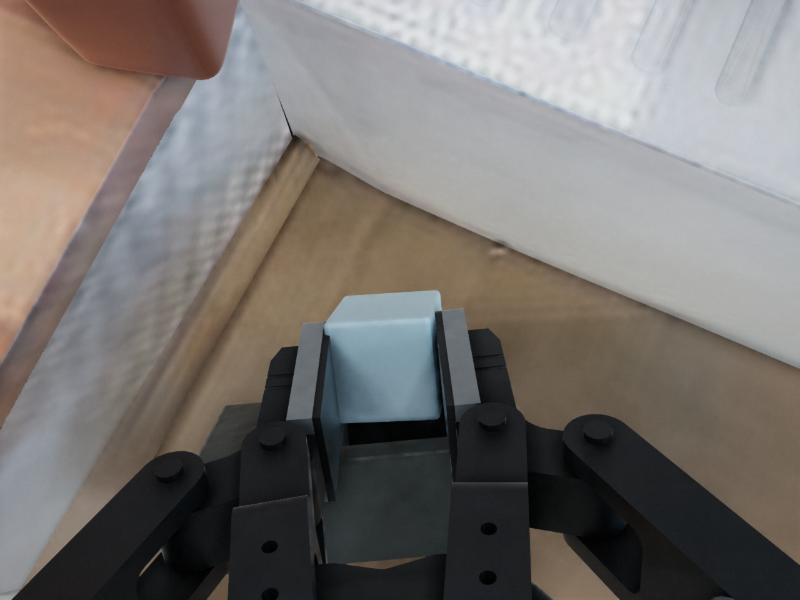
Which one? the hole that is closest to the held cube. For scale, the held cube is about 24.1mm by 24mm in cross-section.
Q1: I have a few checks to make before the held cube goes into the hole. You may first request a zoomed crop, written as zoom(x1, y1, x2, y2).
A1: zoom(230, 260, 500, 530)
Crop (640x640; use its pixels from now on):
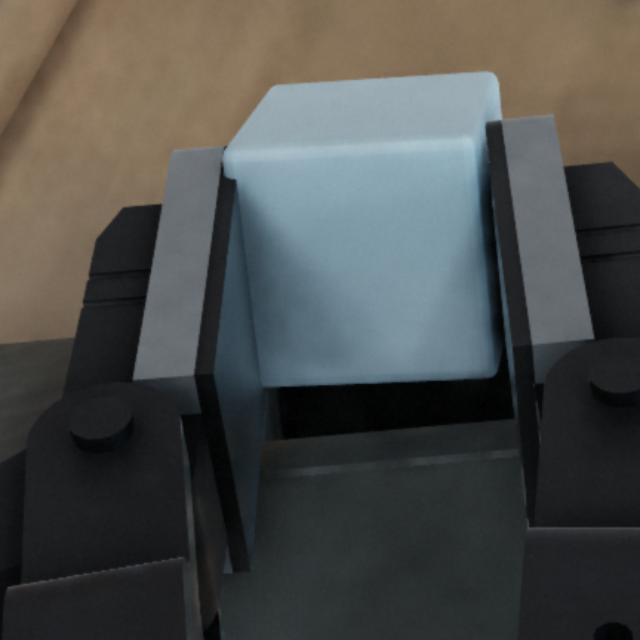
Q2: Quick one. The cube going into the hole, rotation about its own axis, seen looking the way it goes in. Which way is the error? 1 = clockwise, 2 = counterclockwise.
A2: 1
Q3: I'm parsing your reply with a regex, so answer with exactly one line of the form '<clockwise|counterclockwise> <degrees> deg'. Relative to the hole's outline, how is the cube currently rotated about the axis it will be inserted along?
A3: clockwise 8 deg
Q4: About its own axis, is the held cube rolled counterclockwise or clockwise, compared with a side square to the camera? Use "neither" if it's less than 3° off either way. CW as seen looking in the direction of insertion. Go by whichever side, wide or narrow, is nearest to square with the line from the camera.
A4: clockwise
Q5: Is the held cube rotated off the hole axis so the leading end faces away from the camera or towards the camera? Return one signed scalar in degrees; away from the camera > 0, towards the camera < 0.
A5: 0
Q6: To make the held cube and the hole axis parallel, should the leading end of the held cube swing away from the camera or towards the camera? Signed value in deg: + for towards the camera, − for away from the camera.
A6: 0
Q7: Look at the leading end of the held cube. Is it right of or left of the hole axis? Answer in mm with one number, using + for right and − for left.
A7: +0.3
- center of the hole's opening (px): [391, 377]
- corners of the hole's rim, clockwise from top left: [272, 341], [512, 319], [527, 417], [255, 442]
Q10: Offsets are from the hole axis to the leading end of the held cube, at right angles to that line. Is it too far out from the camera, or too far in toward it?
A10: Too far in toward the camera, 3.3 mm.
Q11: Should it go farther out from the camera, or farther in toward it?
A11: Farther out from the camera, 3.3 mm.
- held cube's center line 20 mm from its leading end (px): [369, 147]
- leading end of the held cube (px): [390, 338]
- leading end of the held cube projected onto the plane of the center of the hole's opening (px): [395, 389]
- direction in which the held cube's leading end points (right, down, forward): [0.10, 0.96, 0.25]
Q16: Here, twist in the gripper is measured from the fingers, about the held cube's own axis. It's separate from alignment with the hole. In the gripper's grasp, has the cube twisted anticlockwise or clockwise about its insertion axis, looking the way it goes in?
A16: Clockwise
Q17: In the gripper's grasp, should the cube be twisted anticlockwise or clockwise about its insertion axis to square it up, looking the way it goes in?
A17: Anticlockwise
